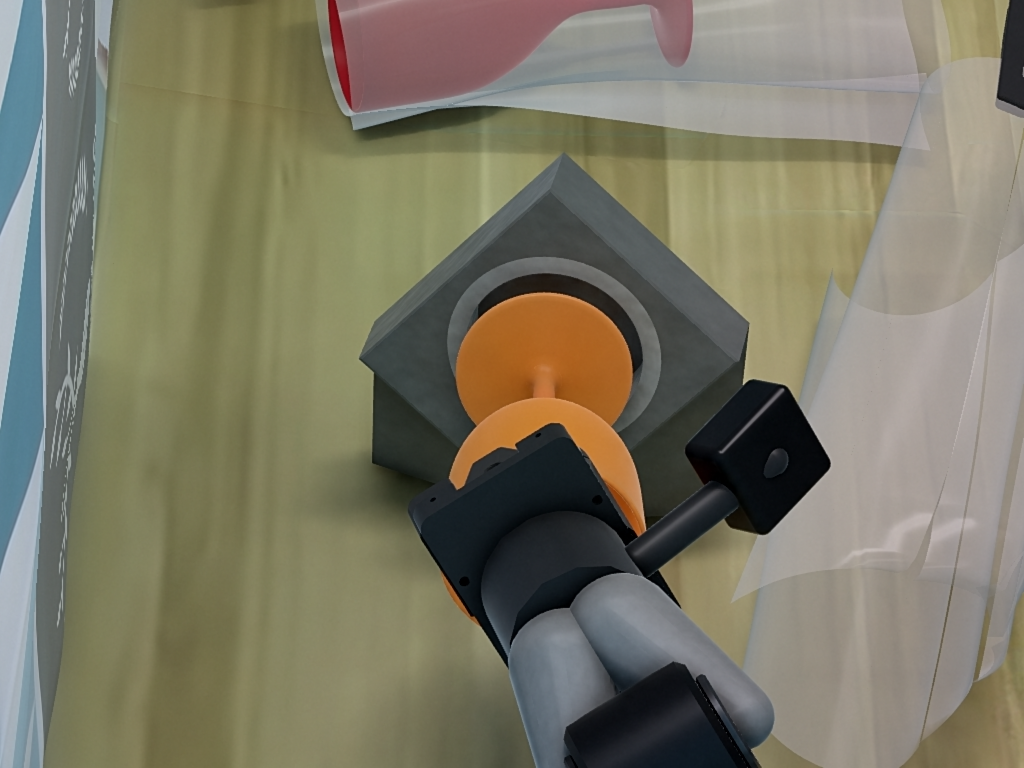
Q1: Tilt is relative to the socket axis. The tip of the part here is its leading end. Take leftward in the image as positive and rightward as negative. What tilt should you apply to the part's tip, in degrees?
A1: -8°
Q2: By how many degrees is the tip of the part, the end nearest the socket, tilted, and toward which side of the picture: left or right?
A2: 8° to the left
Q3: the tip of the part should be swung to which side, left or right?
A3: right
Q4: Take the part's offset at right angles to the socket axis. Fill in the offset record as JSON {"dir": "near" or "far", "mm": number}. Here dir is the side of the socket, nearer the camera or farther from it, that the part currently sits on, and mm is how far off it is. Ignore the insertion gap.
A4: {"dir": "far", "mm": 3}
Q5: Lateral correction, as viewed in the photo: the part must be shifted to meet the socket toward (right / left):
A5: Right
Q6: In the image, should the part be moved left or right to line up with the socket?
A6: Right
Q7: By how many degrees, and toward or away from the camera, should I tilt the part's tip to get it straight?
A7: 8 degrees, toward the camera.
